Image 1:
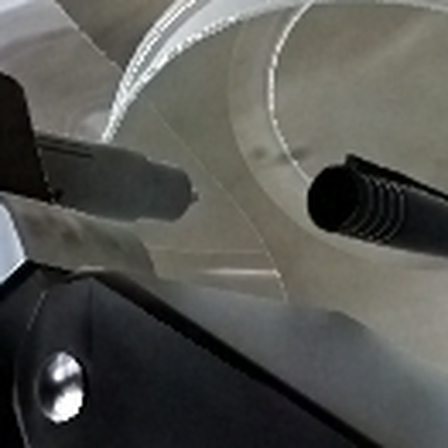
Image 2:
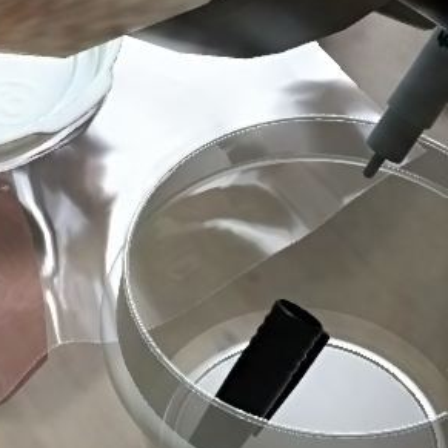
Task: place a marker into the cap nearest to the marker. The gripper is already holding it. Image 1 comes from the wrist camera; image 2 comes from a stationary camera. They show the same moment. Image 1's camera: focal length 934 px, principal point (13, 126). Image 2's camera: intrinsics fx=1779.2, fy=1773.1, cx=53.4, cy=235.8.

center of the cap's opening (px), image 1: (333, 197)
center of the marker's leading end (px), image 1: (196, 197)
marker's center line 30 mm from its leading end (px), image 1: (62, 175)
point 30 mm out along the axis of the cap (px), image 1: (214, 163)
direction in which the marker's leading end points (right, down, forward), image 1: [0.74, 0.15, 0.65]
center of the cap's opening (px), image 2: (300, 313)
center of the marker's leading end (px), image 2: (365, 177)
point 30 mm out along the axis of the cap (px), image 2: (375, 202)
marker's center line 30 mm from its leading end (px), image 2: (443, 64)
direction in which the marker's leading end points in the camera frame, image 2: [-0.47, 0.78, 0.41]
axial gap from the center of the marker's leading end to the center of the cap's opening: 34 mm
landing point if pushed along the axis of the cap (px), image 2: (280, 305)
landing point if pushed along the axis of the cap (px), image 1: (335, 234)
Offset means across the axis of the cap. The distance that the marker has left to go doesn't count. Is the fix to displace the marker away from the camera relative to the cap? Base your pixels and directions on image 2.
Yes
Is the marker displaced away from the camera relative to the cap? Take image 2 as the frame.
No
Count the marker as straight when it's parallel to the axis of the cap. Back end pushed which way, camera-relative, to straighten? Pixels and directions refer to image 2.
Away from the camera.
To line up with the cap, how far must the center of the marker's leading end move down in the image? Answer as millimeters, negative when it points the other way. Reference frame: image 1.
-6
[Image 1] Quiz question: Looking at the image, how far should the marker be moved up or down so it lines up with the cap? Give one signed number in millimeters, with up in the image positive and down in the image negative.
+6 mm
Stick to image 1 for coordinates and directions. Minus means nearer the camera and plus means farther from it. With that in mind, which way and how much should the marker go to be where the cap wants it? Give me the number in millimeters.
+3 mm
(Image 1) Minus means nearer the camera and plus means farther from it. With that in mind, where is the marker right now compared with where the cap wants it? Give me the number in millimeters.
-3 mm
